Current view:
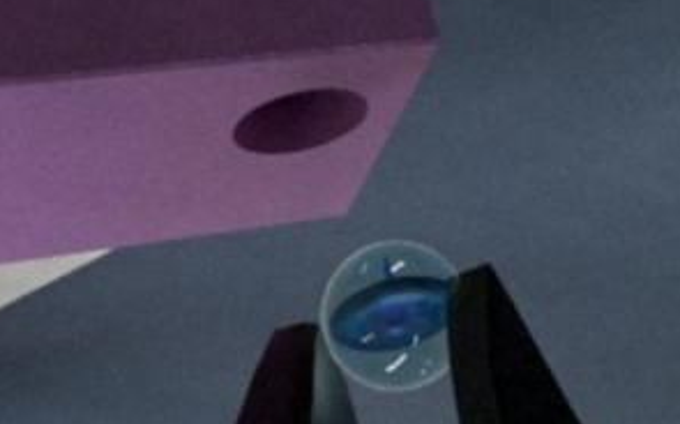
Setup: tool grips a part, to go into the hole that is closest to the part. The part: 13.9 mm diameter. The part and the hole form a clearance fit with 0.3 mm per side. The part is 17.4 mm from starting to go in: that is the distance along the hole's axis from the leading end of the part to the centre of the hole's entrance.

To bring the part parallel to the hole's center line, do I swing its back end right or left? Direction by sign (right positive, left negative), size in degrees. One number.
1

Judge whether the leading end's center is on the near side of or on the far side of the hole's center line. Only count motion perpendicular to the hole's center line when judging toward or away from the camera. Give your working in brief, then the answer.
Leading end at (380, 255), hole at (301, 122)
Gap along the axis ≈ 17.4 mm
Pushed straight in, it lands at (338, 99)
Its miss has a component of 13.1 px to the near side
Scale that way ≈ 4.08 px/mm
Offset = 13.1 / 4.08 = 3.2 mm
=> Near side

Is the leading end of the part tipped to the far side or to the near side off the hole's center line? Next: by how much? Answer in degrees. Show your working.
If it were straight, the part would be seen about 72° from end-on
It's seen about 56° from end-on
Its back end leans 72 - 56 = 16° to the near side, so its leading end points to the far side
=> 16 deg to the far side
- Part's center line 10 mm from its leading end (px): (402, 342)
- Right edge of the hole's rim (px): (368, 105)
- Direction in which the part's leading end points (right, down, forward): [-0.24, -0.74, 0.63]
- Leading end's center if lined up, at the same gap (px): (339, 276)
